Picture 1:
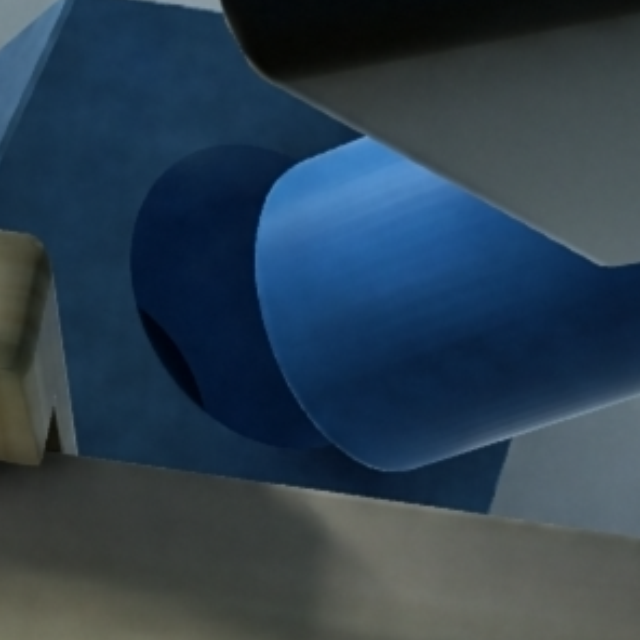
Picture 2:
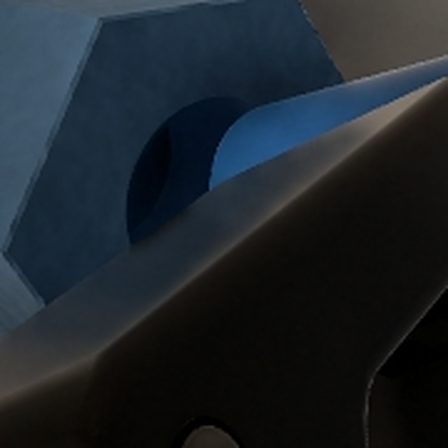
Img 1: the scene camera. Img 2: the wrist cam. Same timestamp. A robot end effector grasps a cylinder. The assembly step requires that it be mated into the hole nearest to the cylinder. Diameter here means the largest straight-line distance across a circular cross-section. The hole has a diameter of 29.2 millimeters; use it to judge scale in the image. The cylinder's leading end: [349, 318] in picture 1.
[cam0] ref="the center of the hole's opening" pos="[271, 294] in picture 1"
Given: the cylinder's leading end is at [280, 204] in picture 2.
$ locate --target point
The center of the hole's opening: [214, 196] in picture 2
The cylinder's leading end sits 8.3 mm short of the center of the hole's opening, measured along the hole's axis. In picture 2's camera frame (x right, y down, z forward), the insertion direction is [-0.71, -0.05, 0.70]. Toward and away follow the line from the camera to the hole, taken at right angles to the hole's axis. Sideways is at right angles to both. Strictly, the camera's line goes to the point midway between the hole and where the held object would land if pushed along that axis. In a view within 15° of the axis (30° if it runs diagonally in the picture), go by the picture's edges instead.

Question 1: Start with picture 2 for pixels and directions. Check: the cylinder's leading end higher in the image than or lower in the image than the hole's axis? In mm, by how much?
Higher, 1.6 mm
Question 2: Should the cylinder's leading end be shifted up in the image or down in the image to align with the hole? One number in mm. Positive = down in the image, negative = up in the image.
1.6
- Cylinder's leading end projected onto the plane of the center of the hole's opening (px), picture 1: [297, 349]
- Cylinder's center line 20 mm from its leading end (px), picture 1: [538, 250]
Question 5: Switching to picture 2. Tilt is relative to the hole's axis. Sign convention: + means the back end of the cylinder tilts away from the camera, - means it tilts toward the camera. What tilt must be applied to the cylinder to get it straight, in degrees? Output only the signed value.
-2
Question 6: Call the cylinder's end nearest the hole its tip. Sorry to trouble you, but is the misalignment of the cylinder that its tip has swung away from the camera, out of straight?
No
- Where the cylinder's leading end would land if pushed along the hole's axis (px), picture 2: [246, 194]
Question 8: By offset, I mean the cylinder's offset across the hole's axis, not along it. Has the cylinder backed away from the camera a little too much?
Yes
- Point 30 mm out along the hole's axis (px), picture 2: [346, 234]
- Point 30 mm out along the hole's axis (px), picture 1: [468, 168]
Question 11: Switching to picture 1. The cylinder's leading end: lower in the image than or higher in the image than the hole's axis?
Lower
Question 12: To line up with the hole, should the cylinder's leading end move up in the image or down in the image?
Up
